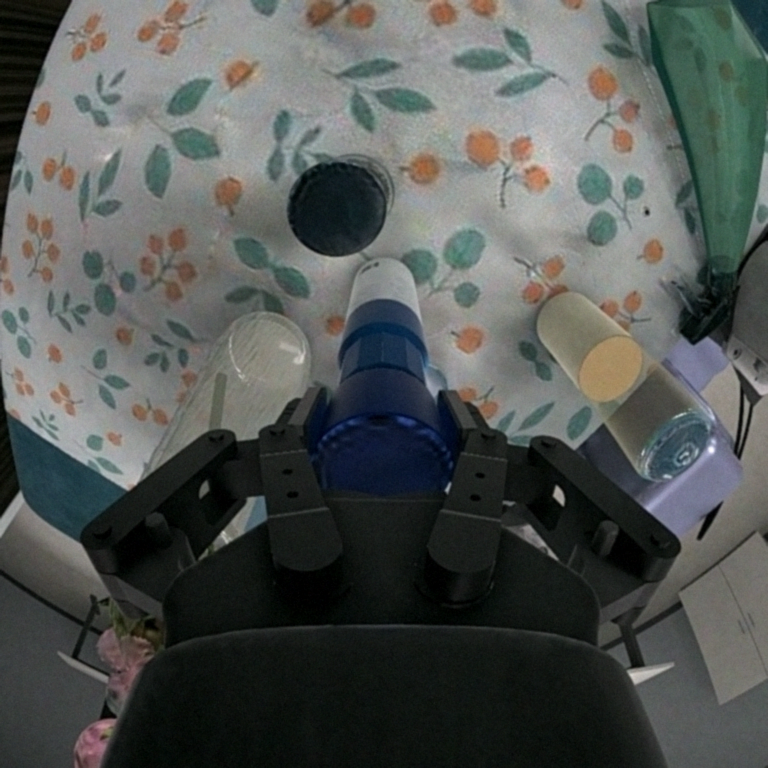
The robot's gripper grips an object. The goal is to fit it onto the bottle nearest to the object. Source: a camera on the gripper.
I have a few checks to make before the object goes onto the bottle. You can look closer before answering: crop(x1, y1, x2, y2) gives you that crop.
crop(260, 300, 470, 510)
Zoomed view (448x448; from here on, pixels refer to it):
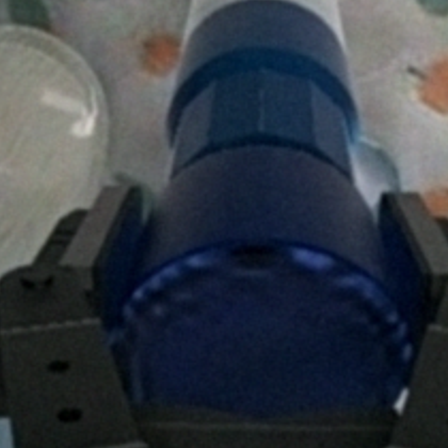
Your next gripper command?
Swing the object's tail end 3 degrees further from the camera, pivoting on its leading end. Then push it straight on.
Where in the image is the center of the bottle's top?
[260, 221]
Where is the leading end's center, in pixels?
[260, 250]
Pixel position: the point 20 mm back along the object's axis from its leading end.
[259, 315]
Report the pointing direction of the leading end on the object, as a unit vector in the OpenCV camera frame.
[0.00, -0.49, 0.87]
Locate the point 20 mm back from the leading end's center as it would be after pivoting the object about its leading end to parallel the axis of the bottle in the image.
[258, 320]
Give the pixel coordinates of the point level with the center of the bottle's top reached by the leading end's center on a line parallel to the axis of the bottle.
[260, 222]
